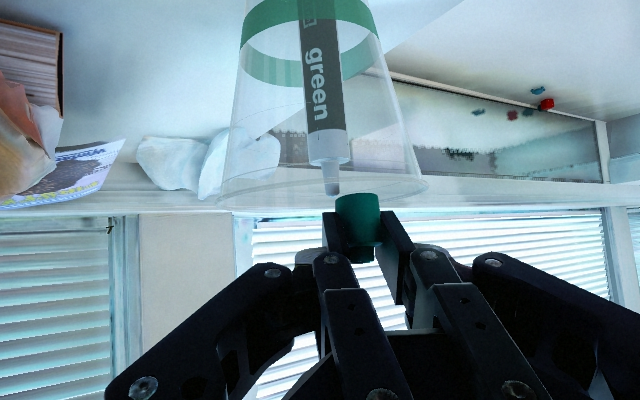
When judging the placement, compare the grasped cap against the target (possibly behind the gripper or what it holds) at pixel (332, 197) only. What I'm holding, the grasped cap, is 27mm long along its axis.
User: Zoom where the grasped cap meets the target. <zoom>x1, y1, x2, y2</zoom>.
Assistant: <zoom>290, 160, 390, 260</zoom>
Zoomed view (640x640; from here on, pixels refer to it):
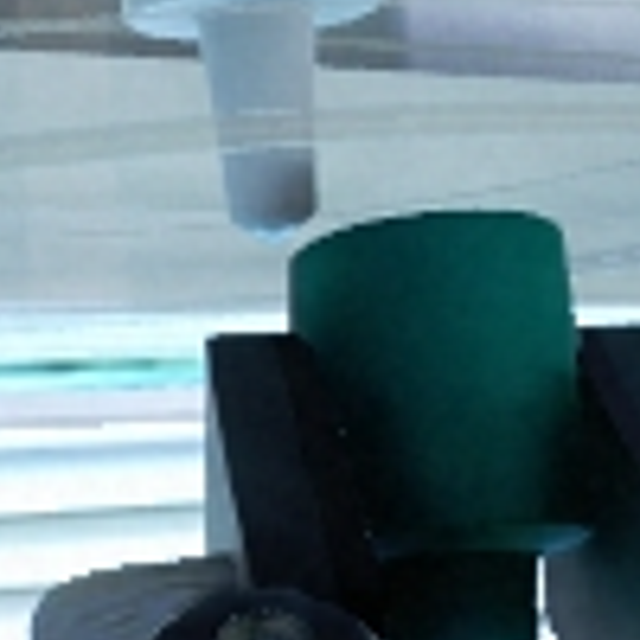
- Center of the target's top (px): [274, 238]
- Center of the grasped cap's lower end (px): [423, 242]
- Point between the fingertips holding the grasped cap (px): [426, 462]
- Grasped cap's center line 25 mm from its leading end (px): [454, 621]
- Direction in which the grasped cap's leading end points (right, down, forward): [-0.05, -0.96, 0.27]
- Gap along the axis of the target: 1.5 mm
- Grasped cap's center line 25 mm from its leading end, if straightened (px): [459, 624]
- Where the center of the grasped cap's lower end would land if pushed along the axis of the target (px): [421, 221]
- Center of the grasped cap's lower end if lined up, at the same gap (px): [276, 259]
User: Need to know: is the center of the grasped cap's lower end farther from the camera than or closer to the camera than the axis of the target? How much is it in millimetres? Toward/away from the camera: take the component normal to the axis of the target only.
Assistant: Can't tell exactly from this view: probably between 12.0 mm closer and 3.0 mm farther. A closer look or another angle would help.
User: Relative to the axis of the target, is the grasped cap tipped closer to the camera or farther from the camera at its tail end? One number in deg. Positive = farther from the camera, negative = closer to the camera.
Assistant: -9
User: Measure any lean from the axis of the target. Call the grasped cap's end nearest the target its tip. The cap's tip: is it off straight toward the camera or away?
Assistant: Away, by 9°.
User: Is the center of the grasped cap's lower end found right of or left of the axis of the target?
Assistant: Right
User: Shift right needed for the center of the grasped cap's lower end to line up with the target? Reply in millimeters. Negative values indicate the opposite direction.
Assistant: -9.8
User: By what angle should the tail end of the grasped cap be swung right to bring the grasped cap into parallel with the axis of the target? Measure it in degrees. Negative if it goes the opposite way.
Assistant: +1
